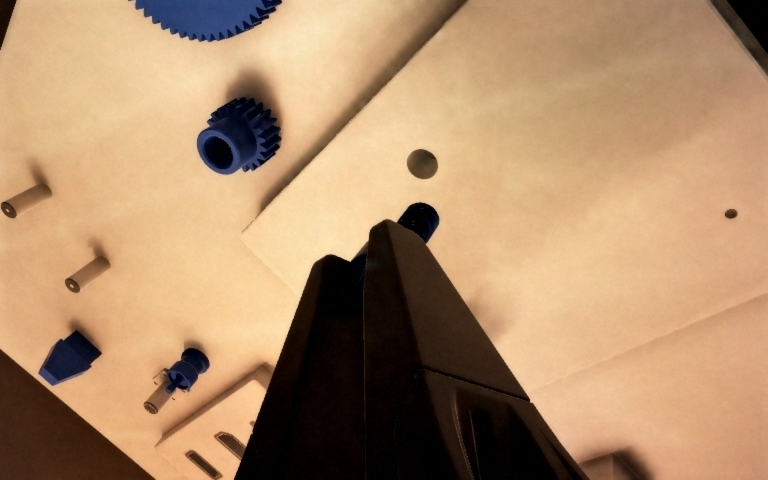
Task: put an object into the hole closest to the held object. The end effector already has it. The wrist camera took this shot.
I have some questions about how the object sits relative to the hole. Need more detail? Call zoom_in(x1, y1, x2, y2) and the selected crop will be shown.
zoom_in(370, 120, 540, 290)
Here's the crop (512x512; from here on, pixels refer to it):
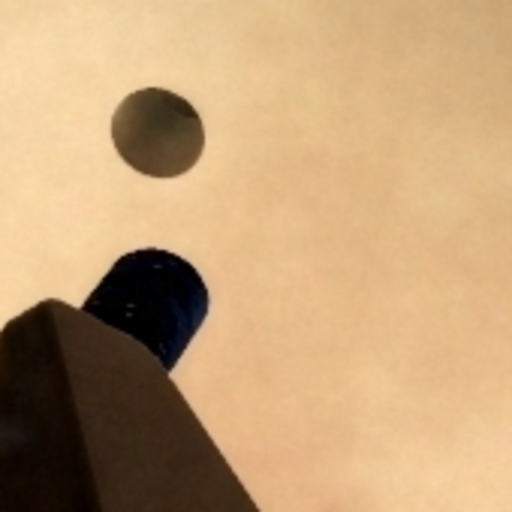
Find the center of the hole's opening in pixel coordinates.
[157, 133]
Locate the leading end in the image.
[158, 293]
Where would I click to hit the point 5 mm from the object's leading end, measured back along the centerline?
[136, 323]
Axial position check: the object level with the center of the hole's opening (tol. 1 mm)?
no
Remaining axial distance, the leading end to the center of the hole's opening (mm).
31.5 mm
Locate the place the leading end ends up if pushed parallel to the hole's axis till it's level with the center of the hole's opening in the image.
[256, 128]
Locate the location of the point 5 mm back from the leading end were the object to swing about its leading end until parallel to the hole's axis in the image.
[139, 325]
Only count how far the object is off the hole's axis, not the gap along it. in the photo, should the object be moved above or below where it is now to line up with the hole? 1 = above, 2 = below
2
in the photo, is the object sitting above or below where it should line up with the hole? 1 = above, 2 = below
1
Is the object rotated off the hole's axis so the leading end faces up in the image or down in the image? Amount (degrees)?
down, 1°
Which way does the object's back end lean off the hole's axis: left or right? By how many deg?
left, 3°
